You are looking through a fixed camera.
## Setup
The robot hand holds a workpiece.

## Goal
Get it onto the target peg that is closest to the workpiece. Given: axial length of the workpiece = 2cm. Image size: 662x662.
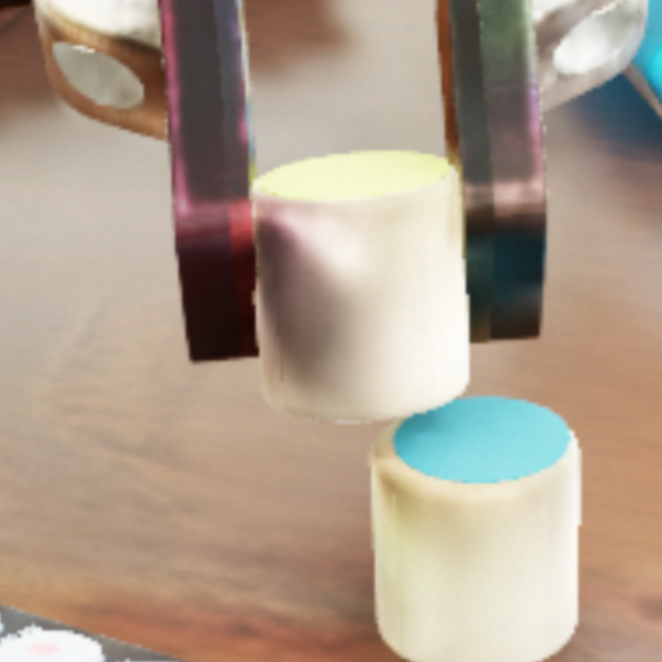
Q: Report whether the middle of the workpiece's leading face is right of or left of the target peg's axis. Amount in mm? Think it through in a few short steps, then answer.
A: Leading end at (366, 390), target peg at (473, 441)
Gap along the axis ≈ 2.5 mm
Pushed straight on, it lands at (367, 415)
Its miss has a component of 105.7 px left
Scale that way ≈ 11.35 px/mm
Offset = 105.7 / 11.35 = 9.3 mm
=> left, 9.3 mm
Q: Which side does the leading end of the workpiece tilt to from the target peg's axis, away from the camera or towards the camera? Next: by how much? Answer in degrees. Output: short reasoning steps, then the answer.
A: Leading end at (366, 390)
10 mm back along its center line: (359, 281)
If it were straight, that would be at (361, 287)
The difference has a component of 6.7 px away from the camera
At about 4.75 px/mm, that's 6.7 / 4.75 = 1.4 mm
Its rear end leans asin(1.4 / 10) = 8° that way, so its leading end points towards the camera
=> towards, 8°
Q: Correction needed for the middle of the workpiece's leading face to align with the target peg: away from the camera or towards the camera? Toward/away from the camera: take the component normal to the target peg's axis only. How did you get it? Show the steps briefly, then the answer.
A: Leading end at (366, 390), target peg at (473, 441)
Gap along the axis ≈ 2.5 mm
Pushed straight on, it lands at (367, 415)
Its miss has a component of 30.4 px away from the camera
Scale that way ≈ 5.24 px/mm
Offset = 30.4 / 5.24 = 5.8 mm
=> towards
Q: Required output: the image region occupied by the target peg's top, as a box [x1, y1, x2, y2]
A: [371, 394, 578, 491]
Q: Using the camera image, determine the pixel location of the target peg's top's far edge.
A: (470, 394)
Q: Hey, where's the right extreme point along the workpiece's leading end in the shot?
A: (470, 384)
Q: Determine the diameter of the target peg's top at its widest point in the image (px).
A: 208 px
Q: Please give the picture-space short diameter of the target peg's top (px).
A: 97 px
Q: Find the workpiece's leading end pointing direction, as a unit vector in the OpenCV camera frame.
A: [0.09, 0.90, 0.42]
